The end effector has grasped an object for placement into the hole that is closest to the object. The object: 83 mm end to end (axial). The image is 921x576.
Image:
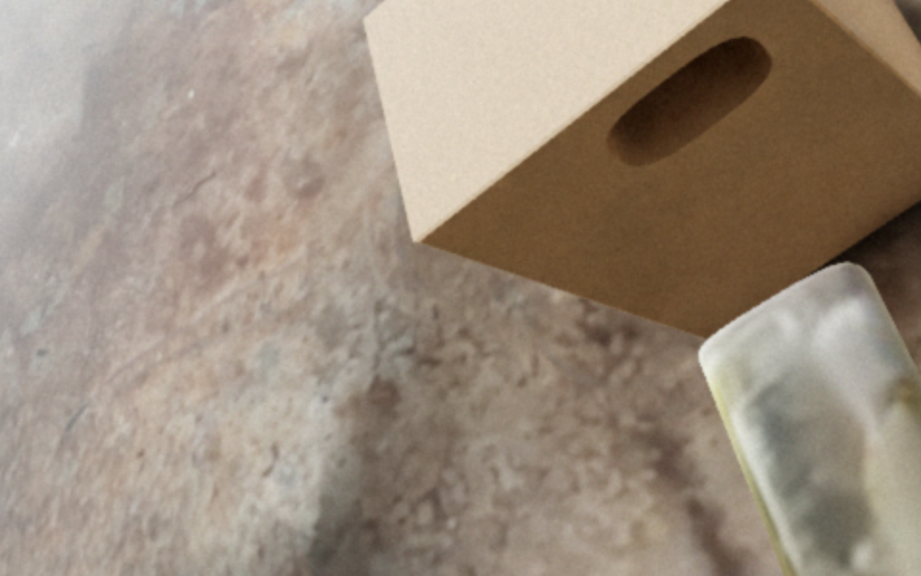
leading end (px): [777, 308]
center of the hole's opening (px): [688, 104]
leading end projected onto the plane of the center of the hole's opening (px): [689, 106]

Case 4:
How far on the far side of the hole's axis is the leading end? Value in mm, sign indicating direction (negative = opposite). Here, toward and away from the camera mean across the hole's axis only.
0.4

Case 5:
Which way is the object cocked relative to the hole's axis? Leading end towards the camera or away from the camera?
towards

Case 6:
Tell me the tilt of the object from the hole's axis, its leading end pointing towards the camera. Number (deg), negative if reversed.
4

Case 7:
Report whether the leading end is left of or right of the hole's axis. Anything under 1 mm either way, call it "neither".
neither
